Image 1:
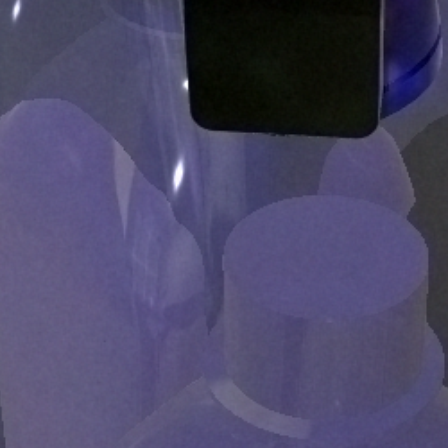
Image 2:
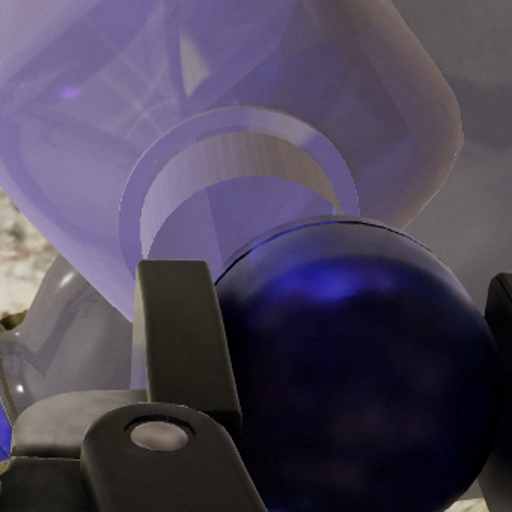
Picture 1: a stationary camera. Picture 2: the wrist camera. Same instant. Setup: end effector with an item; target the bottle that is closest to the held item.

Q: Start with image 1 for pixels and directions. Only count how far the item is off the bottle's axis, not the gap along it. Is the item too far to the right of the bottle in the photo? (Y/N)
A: N

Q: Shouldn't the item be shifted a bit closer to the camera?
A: Yes

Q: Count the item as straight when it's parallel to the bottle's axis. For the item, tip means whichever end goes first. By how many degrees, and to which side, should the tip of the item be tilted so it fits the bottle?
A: 8° to the left

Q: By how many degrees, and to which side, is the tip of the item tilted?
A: 8° to the right
